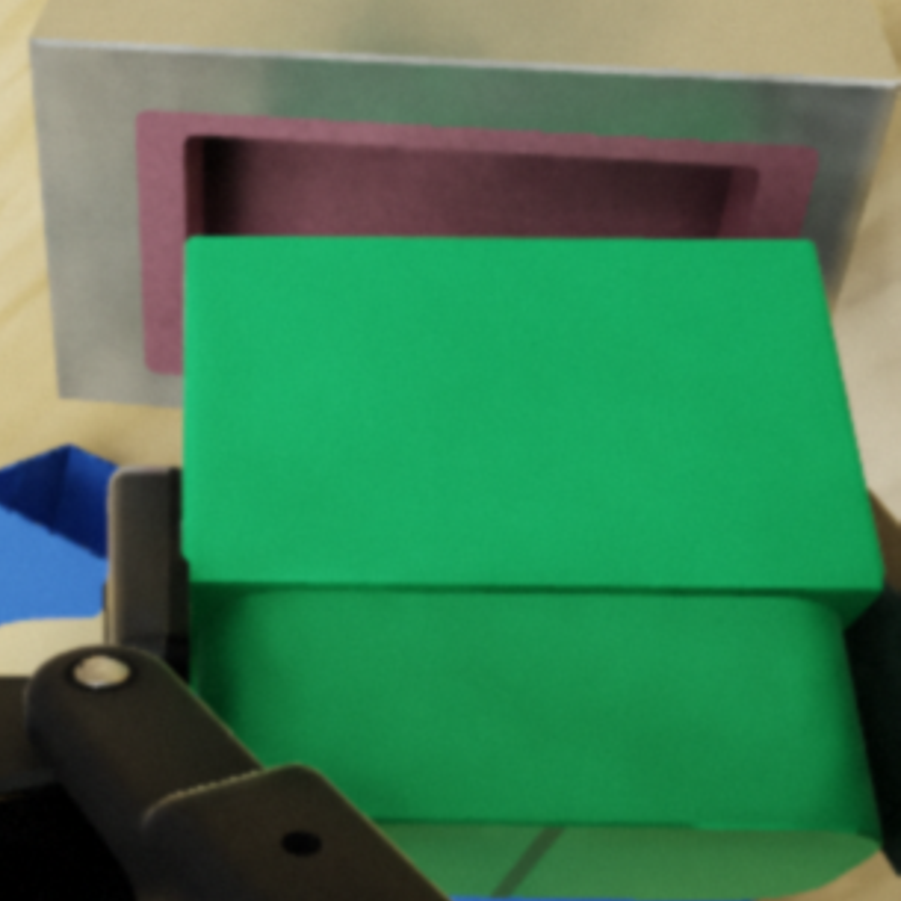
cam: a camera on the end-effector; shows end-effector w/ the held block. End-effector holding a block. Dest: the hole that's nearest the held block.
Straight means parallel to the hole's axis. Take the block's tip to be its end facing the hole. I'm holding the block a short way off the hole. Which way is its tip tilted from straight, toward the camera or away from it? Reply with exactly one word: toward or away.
toward
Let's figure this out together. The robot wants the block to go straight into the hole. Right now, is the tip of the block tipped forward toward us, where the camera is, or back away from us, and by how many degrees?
Forward toward us, 23 degrees.
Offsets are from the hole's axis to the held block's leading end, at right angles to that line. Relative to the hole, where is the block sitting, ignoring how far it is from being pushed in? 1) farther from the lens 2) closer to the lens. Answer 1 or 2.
2
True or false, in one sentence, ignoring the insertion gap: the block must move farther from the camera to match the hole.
True, it must move farther from the camera.
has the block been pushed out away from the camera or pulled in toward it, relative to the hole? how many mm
pulled in toward the camera, 4.2 mm
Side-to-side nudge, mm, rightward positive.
-2.7 mm
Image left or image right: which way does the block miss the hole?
Image right
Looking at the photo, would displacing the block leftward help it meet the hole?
Yes
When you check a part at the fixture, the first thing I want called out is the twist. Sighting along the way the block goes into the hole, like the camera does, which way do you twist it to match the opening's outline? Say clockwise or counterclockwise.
counterclockwise
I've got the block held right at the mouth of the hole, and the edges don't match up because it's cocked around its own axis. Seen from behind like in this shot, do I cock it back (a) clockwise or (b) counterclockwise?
b
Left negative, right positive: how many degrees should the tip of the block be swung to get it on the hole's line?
6°
